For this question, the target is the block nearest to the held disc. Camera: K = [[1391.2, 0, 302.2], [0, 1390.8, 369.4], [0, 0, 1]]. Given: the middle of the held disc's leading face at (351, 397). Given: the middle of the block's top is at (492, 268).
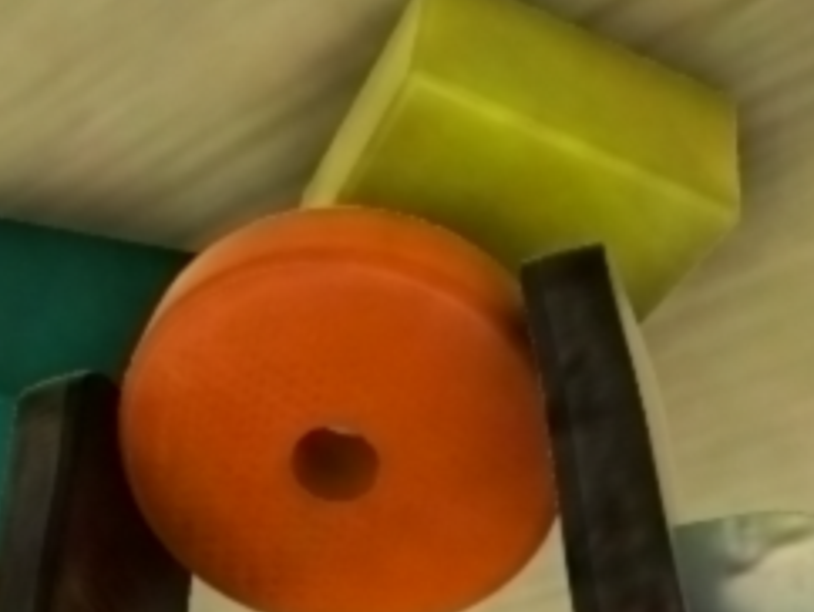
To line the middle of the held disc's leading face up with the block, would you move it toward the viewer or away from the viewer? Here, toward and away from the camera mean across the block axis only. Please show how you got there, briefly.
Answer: Leading end at (351, 397), block at (492, 268)
Gap along the axis ≈ 12.4 mm
Pushed straight on, it lands at (371, 295)
Its miss has a component of 44.1 px away from the viewer
Scale that way ≈ 7.71 px/mm
Offset = 44.1 / 7.71 = 5.7 mm
Final answer: Toward

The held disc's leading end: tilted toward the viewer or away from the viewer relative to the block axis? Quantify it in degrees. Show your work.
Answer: If it were straight, the held disc would be seen about 51° from end-on
It's seen about 32° from end-on
Its rear end leans 51 - 32 = 19° toward the viewer, so its leading end points away from the viewer
Final answer: Away, 19°
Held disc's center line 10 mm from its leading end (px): (337, 460)
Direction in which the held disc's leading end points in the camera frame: [0.14, -0.50, 0.86]
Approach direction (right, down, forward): [0.17, -0.75, 0.64]
